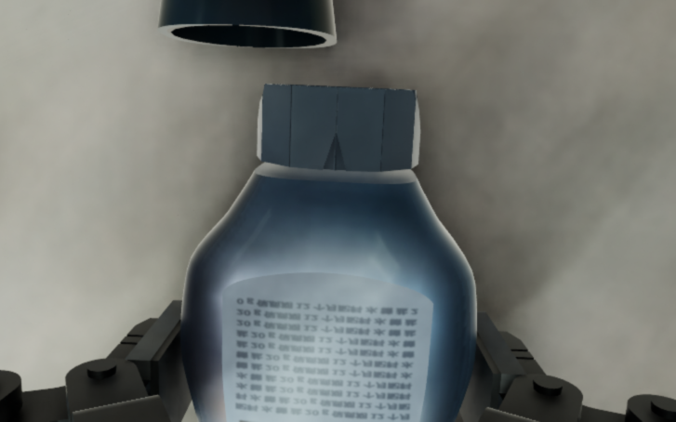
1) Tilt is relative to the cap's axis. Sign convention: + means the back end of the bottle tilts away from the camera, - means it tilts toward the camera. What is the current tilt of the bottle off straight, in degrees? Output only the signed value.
+3

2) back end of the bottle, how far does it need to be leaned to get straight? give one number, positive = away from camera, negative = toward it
-3°

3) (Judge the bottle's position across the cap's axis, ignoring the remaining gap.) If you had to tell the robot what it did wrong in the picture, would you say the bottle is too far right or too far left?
I'd say it's too far right.

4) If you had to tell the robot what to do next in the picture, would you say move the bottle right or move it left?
I'd say move it left.

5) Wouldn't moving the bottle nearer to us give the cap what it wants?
No

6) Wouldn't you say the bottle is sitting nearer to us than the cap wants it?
Yes

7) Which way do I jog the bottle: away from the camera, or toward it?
away
